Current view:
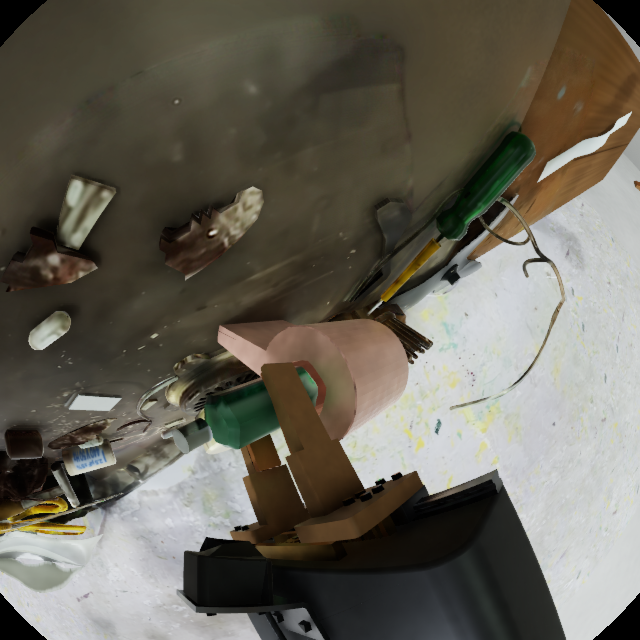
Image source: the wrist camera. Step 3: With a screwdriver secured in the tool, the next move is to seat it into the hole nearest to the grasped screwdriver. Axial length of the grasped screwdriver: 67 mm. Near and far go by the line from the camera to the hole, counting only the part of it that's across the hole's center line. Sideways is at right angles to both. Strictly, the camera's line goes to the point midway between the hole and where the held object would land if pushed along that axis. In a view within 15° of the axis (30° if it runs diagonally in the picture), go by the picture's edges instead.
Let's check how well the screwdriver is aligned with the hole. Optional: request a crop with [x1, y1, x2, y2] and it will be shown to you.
[90, 300, 360, 570]
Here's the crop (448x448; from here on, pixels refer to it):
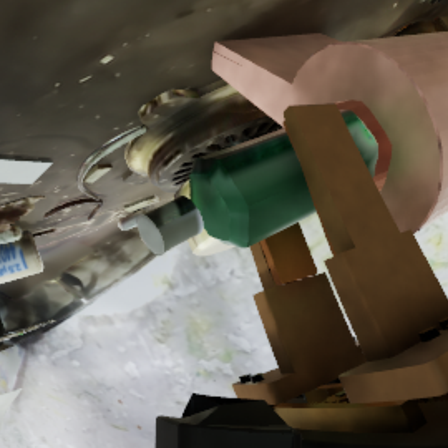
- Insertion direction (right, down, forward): [0.63, -0.06, 0.77]
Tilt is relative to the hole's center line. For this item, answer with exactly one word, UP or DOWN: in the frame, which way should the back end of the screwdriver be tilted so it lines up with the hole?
UP
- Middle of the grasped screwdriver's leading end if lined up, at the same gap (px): [347, 149]
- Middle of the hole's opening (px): [351, 147]
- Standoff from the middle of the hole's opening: 0.0016 m
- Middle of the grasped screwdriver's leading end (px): [353, 145]
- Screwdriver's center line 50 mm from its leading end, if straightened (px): [202, 192]
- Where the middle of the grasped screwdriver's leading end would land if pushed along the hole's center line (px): [356, 143]
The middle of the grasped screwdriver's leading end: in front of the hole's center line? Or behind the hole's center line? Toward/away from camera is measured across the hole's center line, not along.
In front
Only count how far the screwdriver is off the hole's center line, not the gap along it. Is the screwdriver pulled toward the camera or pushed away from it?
pulled
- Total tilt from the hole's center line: 4°
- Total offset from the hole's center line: 0.0027 m
